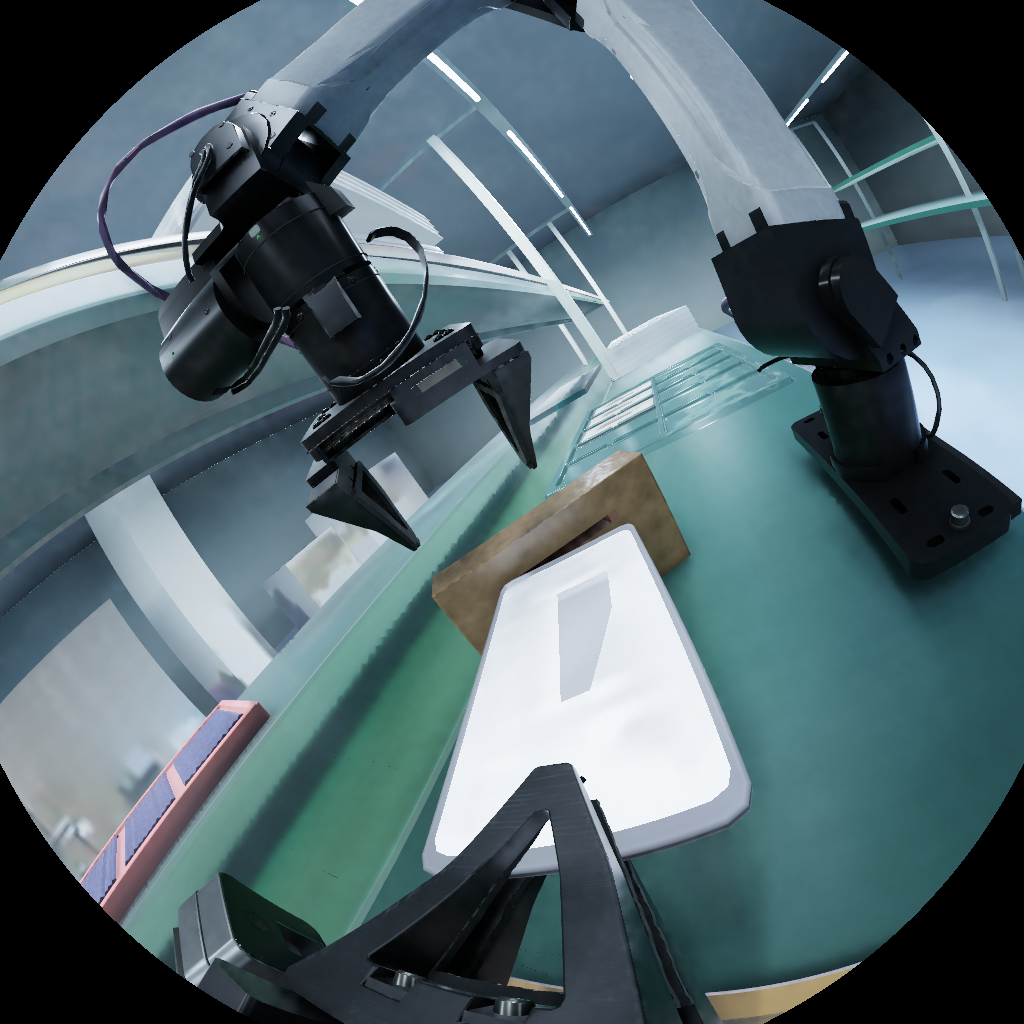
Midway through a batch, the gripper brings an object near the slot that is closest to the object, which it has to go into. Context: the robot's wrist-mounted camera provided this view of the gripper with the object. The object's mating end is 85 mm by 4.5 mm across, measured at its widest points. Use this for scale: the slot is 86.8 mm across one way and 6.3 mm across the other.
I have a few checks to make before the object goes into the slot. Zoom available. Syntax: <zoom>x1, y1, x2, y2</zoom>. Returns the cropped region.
<zoom>410, 370, 920, 880</zoom>
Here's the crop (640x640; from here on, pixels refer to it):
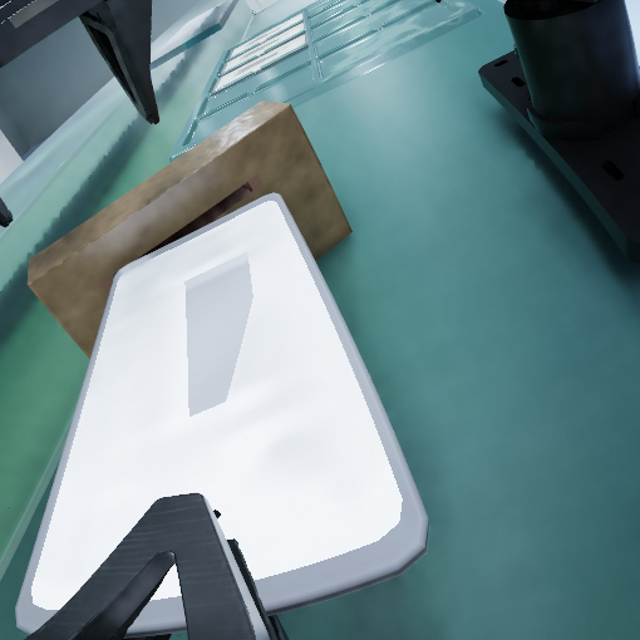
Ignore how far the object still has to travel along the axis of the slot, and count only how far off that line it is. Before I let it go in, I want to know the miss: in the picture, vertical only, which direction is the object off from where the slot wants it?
Up
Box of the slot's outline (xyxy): [110, 181, 253, 285]
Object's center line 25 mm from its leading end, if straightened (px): (214, 253)
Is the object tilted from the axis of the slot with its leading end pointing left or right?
Right
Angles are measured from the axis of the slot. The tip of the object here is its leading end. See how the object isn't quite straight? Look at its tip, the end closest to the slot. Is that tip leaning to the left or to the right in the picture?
Right
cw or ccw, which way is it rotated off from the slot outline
cw
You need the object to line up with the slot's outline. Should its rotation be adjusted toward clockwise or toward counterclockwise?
It should be adjusted toward counterclockwise.
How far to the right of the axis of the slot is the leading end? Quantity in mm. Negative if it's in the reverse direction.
-1
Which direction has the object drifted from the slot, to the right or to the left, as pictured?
It has drifted to the left.
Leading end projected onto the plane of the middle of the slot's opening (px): (181, 218)
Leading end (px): (197, 234)
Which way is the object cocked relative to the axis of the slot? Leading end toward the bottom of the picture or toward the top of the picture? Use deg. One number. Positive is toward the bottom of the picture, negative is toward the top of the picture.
-6
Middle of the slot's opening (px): (183, 234)
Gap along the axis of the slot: 27 mm
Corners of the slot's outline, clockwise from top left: (110, 276), (248, 181), (253, 191), (117, 285)
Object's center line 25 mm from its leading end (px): (197, 259)
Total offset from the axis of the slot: 8 mm
